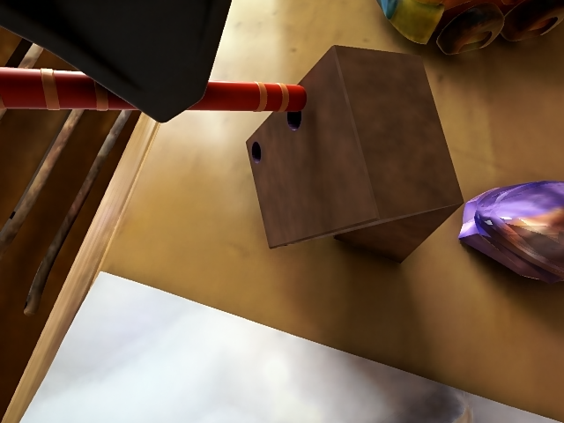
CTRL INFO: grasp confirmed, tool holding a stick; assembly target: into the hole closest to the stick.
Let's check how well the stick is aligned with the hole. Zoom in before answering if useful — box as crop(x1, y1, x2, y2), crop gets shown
crop(150, 50, 330, 230)
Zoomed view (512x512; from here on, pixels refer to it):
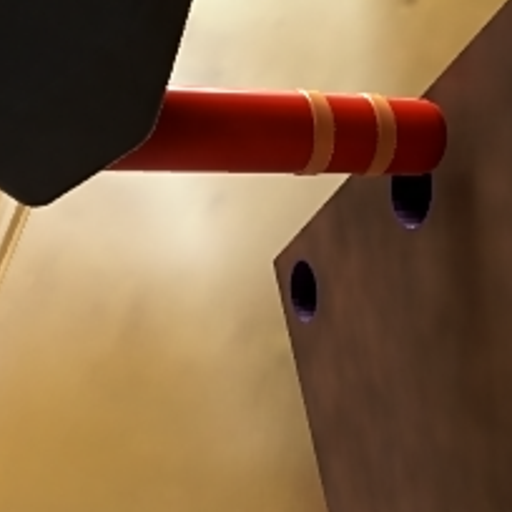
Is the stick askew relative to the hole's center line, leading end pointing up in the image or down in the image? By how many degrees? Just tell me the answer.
0°
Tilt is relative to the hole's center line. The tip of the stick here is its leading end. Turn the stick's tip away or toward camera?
toward
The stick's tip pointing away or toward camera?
away
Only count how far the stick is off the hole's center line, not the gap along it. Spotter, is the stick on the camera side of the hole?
Yes
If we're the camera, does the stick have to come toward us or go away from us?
away from us
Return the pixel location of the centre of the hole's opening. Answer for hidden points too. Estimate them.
(410, 188)
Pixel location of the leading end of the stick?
(432, 138)
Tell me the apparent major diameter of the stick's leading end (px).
75 px
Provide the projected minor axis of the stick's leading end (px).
42 px
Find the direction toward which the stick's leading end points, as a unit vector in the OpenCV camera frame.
[0.84, -0.15, 0.52]
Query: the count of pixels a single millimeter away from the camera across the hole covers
4.8
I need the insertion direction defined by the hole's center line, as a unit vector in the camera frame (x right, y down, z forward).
[0.87, -0.14, 0.48]
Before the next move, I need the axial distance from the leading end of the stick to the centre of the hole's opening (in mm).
2.0 mm
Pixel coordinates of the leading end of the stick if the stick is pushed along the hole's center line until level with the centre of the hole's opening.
(448, 138)
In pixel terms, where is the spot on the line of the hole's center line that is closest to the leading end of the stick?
(395, 189)
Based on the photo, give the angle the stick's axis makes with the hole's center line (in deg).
3°
